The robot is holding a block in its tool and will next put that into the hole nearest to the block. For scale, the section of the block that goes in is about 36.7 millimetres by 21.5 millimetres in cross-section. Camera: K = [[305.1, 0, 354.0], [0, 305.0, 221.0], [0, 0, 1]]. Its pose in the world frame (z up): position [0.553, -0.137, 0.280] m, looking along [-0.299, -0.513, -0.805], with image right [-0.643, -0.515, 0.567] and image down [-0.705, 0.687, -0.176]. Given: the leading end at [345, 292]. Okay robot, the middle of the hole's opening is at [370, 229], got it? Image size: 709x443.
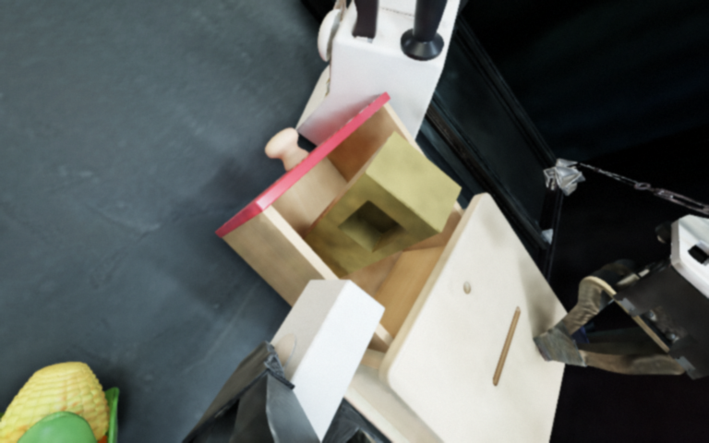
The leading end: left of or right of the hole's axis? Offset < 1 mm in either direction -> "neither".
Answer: Right
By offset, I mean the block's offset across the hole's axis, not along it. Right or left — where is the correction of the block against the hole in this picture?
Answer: Left
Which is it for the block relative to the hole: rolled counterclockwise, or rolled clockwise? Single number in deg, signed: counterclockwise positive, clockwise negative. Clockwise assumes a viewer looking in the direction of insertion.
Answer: -12
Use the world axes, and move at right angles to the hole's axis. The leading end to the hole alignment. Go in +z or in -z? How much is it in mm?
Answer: -z, 2.2 mm
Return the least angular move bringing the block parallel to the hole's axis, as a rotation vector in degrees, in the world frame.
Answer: [2, 0, -2]
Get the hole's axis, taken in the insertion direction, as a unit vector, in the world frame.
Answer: [0.06, -1.00, 0.00]
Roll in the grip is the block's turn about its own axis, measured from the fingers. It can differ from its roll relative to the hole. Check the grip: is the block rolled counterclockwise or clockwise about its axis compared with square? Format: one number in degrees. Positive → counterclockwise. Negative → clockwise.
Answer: +9
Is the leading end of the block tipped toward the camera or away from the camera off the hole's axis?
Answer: Toward
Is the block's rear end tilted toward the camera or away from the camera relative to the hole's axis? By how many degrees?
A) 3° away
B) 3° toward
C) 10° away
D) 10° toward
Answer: A
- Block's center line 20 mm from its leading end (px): [321, 334]
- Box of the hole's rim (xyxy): [337, 199, 410, 253]
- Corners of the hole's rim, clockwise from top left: [337, 227], [368, 199], [410, 232], [371, 253]
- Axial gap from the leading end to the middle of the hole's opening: 34.1 mm
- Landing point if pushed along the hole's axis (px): [378, 235]
